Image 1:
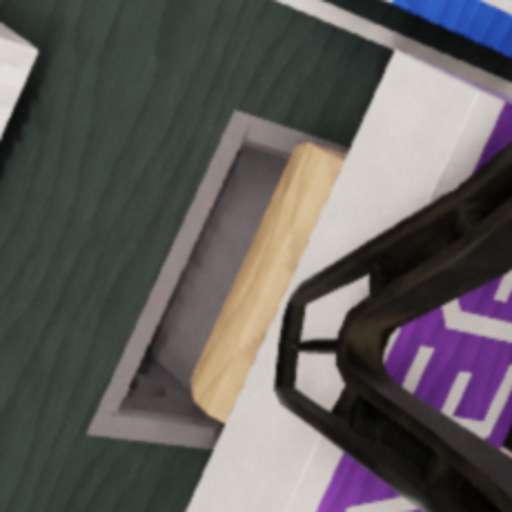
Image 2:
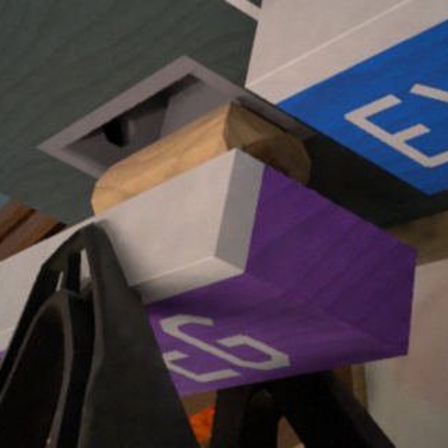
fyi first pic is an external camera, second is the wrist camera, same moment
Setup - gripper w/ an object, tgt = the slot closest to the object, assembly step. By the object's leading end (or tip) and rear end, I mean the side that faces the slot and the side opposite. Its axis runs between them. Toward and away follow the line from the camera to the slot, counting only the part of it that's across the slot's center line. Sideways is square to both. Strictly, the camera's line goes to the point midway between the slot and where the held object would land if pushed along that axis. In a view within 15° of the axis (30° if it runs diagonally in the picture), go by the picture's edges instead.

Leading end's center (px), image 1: [281, 272]
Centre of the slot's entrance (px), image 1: [234, 290]
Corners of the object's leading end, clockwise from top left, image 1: [294, 138], [373, 164], [268, 396], [185, 383]
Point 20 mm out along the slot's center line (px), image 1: [315, 356]
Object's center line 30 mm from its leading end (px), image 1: [411, 368]
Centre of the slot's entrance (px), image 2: [165, 140]
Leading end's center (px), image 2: [200, 154]
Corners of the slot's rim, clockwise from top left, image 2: [61, 149], [188, 74], [285, 130], [147, 192]
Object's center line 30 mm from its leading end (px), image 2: [164, 313]
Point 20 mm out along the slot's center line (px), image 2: [141, 241]
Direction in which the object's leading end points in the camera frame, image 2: [0.22, -0.83, 0.51]
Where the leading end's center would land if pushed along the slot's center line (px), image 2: [202, 144]
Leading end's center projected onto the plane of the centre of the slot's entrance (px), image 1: [272, 265]

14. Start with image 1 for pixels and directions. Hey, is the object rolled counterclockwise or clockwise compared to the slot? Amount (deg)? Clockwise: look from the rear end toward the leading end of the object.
0 deg

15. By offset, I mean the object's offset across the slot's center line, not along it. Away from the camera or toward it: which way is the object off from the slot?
away

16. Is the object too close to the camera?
No.
